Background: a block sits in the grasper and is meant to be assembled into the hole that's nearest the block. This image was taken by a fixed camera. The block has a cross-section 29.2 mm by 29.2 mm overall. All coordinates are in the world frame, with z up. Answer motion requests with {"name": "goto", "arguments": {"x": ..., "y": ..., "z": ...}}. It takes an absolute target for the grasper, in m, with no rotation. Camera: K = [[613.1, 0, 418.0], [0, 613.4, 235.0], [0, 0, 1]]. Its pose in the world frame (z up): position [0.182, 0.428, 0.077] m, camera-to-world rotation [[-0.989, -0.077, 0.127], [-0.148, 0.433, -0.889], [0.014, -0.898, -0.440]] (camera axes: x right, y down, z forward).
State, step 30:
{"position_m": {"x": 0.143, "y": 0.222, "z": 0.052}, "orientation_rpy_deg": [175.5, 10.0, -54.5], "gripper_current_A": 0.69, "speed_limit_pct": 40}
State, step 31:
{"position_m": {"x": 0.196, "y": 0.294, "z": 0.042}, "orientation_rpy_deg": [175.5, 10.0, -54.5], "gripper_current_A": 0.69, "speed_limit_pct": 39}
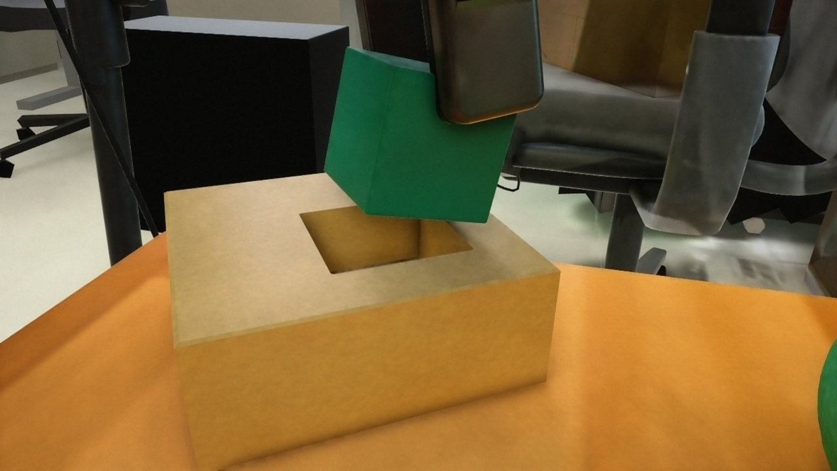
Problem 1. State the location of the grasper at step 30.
{"x": 0.143, "y": 0.222, "z": 0.052}
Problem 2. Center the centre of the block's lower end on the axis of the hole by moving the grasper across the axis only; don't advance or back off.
{"name": "goto", "arguments": {"x": 0.200, "y": 0.297, "z": 0.042}}
